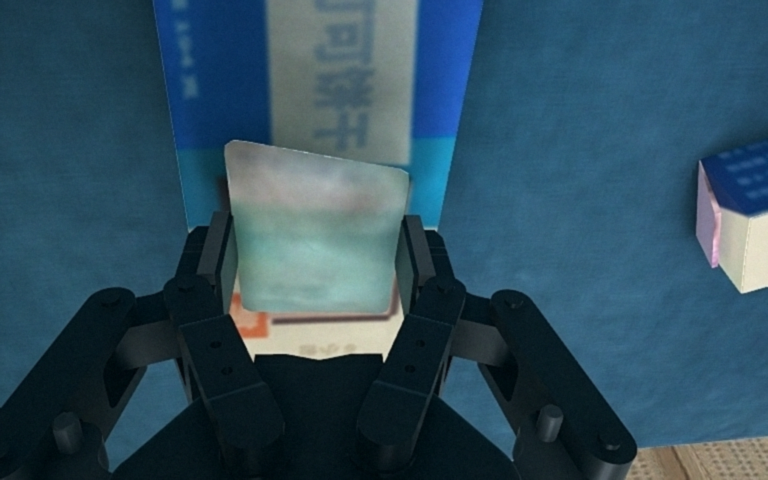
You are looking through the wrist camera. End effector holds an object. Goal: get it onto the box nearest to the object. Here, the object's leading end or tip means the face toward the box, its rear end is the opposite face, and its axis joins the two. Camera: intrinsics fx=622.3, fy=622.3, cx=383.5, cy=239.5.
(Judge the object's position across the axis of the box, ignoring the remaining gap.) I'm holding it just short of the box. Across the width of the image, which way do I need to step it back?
To the right.
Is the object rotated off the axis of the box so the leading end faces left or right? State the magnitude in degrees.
4 deg right
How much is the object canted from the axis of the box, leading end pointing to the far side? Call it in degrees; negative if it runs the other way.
-6
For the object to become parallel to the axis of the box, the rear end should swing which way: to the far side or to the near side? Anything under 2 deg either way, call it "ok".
near side
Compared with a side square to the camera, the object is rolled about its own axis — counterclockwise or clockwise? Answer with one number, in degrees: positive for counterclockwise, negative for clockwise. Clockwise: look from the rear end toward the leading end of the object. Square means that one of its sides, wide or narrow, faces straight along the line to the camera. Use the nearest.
-1
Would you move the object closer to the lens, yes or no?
Yes
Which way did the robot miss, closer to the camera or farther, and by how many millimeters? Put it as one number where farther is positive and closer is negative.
+0.7 mm
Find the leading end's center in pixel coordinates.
(318, 238)
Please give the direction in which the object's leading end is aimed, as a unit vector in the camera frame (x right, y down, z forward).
[-0.06, -0.75, 0.66]
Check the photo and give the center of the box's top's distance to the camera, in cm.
22.9 cm
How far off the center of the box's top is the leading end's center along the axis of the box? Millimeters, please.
20.6 mm
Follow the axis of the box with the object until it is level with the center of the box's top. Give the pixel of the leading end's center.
(316, 200)
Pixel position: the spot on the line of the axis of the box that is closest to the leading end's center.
(320, 236)
